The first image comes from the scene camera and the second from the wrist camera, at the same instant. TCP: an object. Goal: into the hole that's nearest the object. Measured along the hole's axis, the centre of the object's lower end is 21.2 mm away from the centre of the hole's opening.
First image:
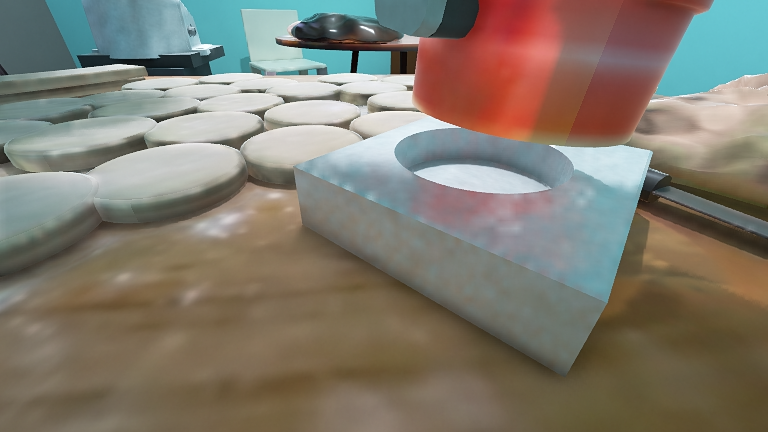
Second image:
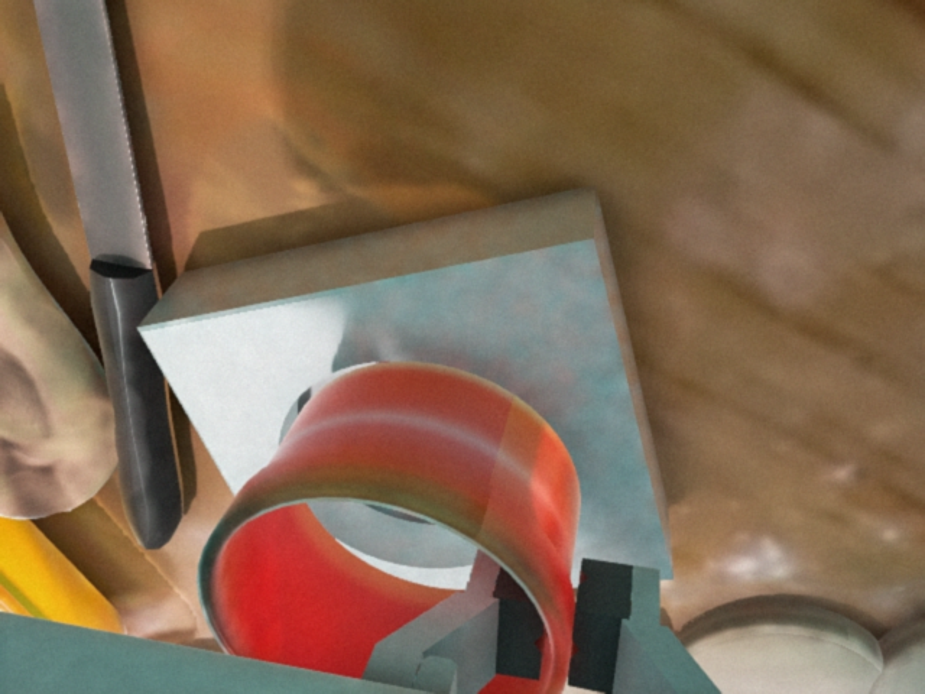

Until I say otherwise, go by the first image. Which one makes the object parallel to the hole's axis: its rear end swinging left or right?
Left
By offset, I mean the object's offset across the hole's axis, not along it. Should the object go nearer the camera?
No
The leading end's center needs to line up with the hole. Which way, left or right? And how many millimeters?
Left, 8.5 mm
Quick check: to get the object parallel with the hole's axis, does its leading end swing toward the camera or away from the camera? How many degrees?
Away, 2°
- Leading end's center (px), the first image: [512, 112]
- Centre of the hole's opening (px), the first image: [479, 153]
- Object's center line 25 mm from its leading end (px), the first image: [539, 21]
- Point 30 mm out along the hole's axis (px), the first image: [493, 73]
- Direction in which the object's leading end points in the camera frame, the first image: [-0.09, 0.85, 0.53]
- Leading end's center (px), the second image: [430, 486]
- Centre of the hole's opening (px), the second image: [413, 473]
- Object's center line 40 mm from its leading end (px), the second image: [377, 632]
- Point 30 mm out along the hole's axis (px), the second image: [388, 565]
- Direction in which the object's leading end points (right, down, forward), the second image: [0.21, -0.53, 0.82]
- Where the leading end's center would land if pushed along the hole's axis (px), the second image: [445, 425]
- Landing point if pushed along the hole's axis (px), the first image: [498, 172]
